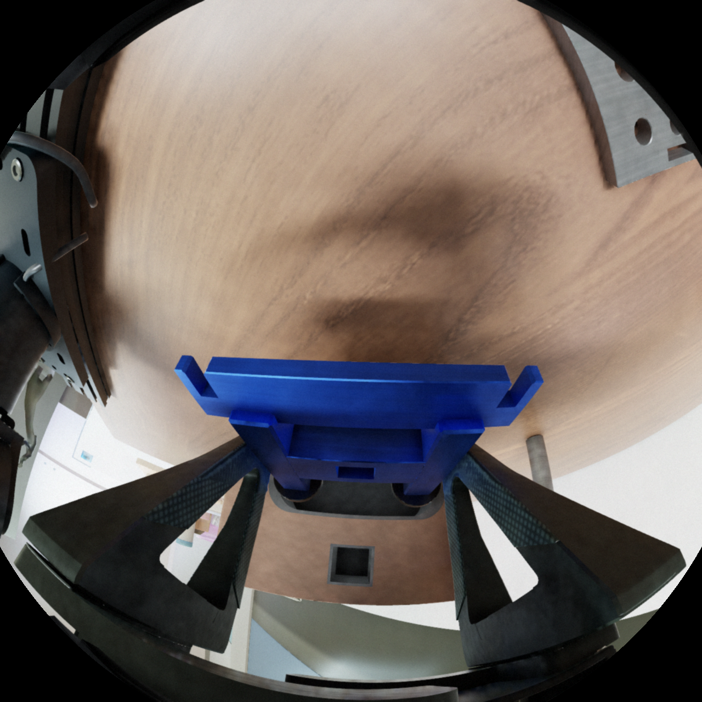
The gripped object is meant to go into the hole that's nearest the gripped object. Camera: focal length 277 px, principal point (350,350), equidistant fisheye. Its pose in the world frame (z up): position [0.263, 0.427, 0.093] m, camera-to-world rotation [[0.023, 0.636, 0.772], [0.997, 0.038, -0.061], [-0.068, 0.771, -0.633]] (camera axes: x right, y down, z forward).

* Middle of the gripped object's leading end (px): (356,483)
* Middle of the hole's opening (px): (356,490)
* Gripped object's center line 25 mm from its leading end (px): (356,465)
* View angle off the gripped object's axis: 15.7°
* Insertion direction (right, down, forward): [0.02, 0.64, 0.77]
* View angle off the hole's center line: 10.6°

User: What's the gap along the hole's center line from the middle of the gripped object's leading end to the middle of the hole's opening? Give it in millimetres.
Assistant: Can't tell exactly from nearly end-on: probably 11 to 26 mm. A side view would settle it.
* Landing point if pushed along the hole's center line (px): (357,489)

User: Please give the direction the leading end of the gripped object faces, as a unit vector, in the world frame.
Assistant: [1.00, 0.00, 0.06]

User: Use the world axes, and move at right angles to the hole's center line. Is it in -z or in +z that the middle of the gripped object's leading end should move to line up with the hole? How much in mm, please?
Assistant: 0.6 mm +z

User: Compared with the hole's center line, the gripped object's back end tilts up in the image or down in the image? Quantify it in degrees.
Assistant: 3.7° up

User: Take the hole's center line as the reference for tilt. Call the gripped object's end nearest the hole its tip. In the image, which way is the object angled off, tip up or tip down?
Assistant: Tip down

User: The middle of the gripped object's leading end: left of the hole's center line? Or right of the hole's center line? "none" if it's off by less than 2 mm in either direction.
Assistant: none

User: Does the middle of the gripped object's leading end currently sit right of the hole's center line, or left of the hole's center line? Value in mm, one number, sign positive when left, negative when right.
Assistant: -0.3

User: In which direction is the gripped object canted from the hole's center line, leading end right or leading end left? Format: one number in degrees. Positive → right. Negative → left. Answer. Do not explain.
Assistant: 0.0

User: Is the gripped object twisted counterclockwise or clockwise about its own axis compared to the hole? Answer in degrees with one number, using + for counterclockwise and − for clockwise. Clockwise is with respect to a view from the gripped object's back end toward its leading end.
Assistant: 0.6

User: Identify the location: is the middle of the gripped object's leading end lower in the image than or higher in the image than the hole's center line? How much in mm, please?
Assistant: 0.6 mm higher

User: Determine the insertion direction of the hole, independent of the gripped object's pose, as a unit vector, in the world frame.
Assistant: [1.00, 0.00, 0.00]
